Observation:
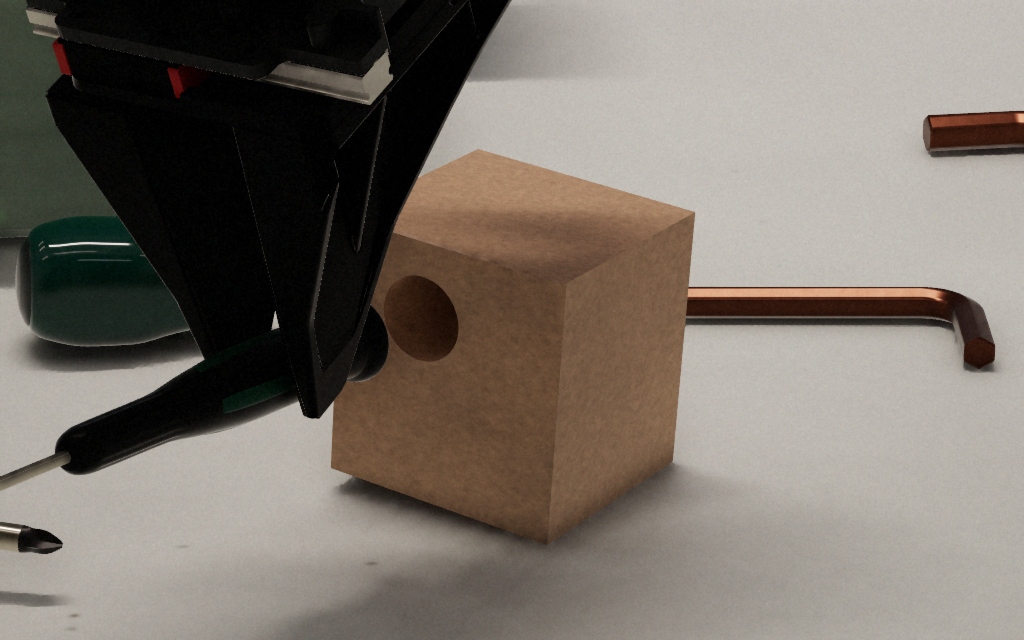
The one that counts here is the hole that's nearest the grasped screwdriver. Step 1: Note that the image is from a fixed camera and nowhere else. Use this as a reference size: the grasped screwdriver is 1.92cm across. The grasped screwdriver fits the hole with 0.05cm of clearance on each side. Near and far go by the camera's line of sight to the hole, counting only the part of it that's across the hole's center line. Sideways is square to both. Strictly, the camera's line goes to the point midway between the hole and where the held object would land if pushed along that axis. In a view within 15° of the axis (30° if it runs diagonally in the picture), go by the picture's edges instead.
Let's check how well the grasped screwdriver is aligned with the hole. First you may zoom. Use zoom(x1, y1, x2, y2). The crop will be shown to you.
zoom(110, 130, 480, 500)
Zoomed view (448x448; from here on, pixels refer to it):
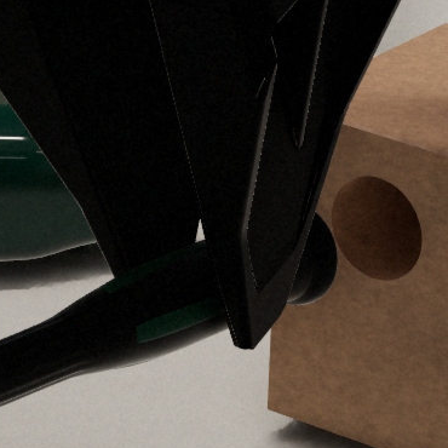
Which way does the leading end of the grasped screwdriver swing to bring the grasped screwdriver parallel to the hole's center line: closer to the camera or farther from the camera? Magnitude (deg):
3° closer
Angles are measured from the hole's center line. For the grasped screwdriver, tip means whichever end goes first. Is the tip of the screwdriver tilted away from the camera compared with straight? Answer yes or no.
yes
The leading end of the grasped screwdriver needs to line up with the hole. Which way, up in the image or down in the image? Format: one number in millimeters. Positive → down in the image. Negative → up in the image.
3.2
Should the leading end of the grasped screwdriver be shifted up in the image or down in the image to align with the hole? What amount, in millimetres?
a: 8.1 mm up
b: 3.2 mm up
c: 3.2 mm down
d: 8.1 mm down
c
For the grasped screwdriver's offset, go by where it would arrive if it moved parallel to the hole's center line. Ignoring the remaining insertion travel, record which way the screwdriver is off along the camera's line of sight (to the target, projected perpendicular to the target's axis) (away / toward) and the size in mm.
Toward, 4.6 mm
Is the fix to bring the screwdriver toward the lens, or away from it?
Away from the lens, 4.6 mm.
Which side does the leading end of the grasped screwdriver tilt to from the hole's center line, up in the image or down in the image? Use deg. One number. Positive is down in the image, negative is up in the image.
3
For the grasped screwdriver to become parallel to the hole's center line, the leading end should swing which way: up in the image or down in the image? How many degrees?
3° up
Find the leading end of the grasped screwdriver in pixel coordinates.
(298, 249)
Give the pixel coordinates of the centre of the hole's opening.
(376, 228)
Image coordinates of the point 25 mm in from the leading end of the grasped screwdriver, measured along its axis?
(216, 283)
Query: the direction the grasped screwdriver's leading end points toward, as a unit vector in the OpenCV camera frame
[0.53, -0.23, 0.81]
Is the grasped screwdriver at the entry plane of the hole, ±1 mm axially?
no
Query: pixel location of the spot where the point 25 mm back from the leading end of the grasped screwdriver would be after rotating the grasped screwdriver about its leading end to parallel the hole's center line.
(214, 294)
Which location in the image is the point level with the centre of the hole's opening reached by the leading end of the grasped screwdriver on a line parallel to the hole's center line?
(385, 204)
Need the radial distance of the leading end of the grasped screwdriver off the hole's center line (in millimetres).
5.6
